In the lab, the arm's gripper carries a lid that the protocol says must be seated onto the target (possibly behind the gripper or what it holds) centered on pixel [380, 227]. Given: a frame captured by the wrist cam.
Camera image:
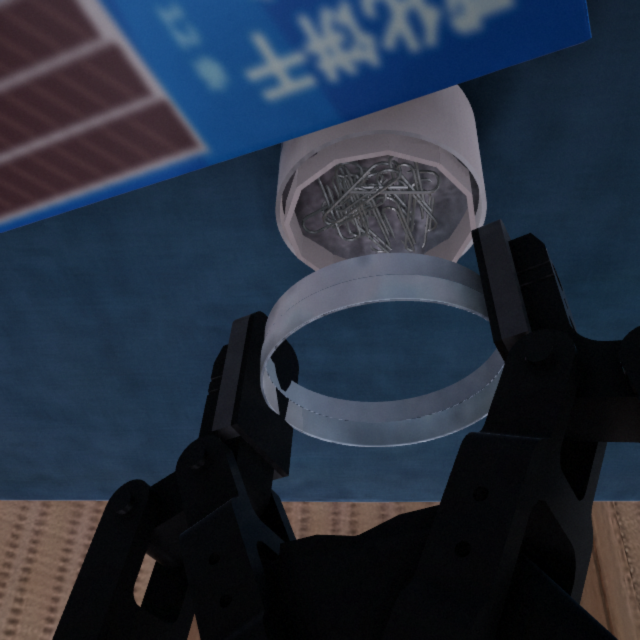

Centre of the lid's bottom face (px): x=384, y=336
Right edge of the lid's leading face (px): x=504, y=327
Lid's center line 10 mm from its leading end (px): x=387, y=370
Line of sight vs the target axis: 44 degrees
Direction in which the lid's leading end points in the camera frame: [-0.03, -0.77, 0.63]
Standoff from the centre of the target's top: 34.1 mm
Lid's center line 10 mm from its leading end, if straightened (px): x=385, y=371
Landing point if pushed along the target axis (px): x=381, y=235
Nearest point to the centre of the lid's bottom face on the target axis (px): x=382, y=329
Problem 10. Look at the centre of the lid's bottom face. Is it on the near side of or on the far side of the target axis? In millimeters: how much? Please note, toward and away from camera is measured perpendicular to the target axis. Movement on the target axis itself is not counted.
Far side, 2.9 mm
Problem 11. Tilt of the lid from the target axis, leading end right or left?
Left
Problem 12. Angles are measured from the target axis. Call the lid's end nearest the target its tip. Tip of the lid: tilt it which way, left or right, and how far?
4° to the right
